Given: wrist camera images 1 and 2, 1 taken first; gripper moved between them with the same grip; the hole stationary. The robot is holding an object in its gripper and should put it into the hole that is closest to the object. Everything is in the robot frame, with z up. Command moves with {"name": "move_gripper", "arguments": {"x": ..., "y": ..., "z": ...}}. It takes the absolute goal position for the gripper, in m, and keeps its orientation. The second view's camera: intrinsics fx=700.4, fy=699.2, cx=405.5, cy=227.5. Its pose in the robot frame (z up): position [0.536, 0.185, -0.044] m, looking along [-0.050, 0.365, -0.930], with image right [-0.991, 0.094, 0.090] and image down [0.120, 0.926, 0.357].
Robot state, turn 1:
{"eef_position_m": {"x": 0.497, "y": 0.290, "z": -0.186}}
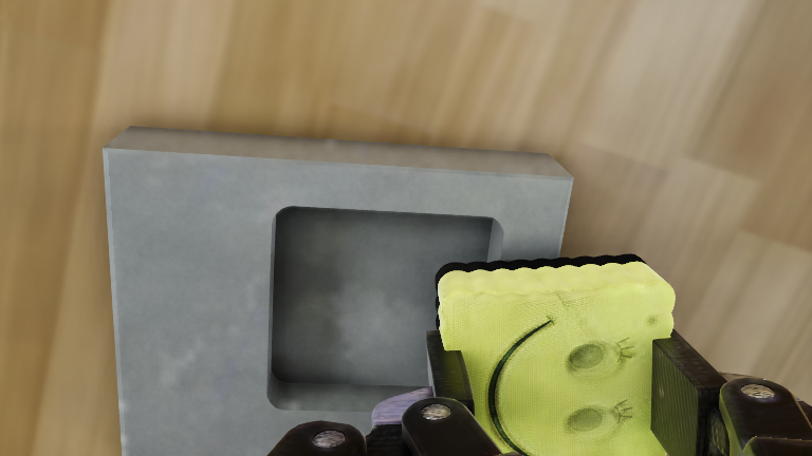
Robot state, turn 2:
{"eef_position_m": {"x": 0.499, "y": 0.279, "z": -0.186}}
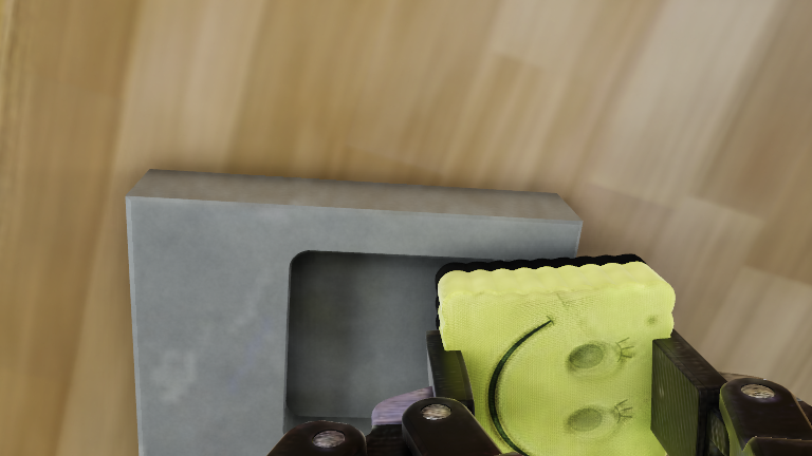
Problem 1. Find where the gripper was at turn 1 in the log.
{"x": 0.497, "y": 0.290, "z": -0.186}
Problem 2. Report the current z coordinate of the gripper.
-0.186
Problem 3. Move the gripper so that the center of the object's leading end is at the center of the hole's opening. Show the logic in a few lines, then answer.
Now at {"x": 0.499, "y": 0.279, "z": -0.186}
Move by {"x": 0.035, "y": -0.003, "z": -0.005}
x: 0.499 + 0.035 = 0.534
y: 0.279 - 0.003 = 0.276
z: -0.186 - 0.005 = -0.191
Answer: {"name": "move_gripper", "arguments": {"x": 0.534, "y": 0.276, "z": -0.191}}
